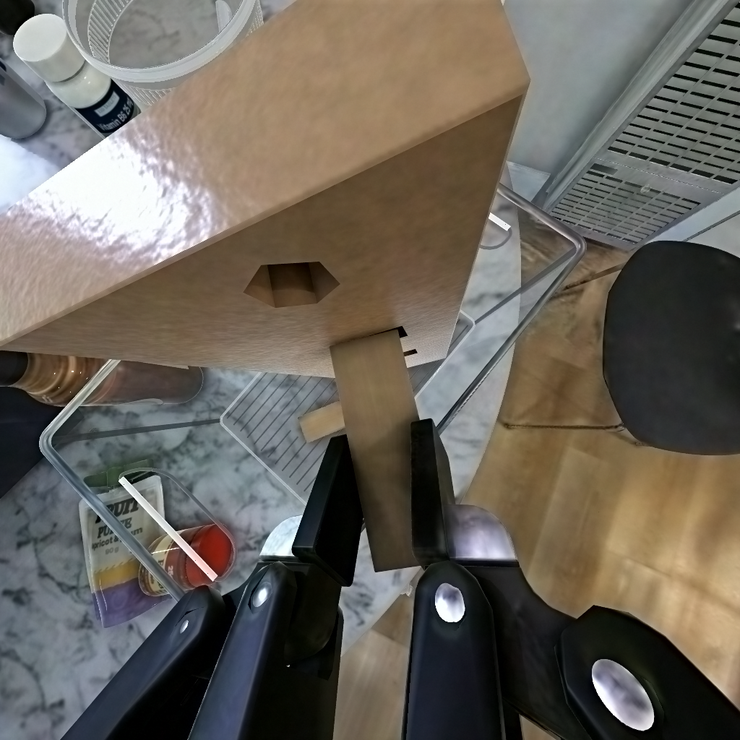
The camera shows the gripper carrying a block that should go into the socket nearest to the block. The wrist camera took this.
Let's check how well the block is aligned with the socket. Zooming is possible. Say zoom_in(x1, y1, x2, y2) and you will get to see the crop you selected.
zoom_in(170, 260, 510, 600)
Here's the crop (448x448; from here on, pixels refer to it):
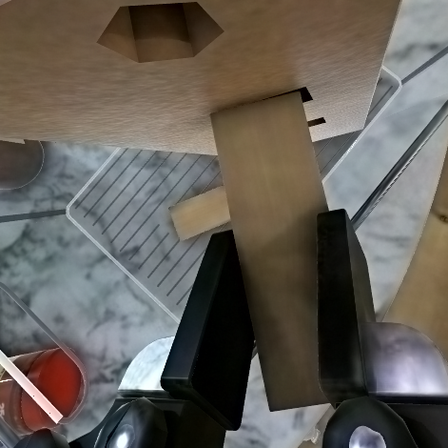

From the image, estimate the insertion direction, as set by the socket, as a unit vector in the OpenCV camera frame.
[-0.22, -0.97, 0.13]

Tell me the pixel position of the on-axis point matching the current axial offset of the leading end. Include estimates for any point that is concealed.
[265, 109]

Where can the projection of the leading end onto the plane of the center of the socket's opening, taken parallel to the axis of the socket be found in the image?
[256, 105]

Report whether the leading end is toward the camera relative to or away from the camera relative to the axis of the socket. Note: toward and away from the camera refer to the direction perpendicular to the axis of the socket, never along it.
Toward

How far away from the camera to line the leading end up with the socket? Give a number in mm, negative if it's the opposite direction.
4.3

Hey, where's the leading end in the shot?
[257, 108]

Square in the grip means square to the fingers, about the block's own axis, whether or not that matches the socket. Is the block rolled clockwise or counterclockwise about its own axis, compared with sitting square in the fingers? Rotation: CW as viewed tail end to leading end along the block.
Clockwise

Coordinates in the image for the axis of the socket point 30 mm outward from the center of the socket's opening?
[288, 204]

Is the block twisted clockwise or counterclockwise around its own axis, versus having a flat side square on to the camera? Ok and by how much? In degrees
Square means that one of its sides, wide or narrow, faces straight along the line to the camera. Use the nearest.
Counterclockwise, 5 degrees

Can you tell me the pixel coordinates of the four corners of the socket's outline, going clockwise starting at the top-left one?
[212, 114], [305, 86], [313, 99], [233, 122]

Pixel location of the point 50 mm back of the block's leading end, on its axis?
[297, 284]

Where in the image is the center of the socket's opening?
[265, 106]

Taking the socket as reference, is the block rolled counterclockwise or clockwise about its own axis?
Clockwise

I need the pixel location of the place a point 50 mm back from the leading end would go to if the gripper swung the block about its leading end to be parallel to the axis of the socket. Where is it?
[298, 284]

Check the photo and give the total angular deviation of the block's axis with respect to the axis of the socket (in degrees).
0 degrees
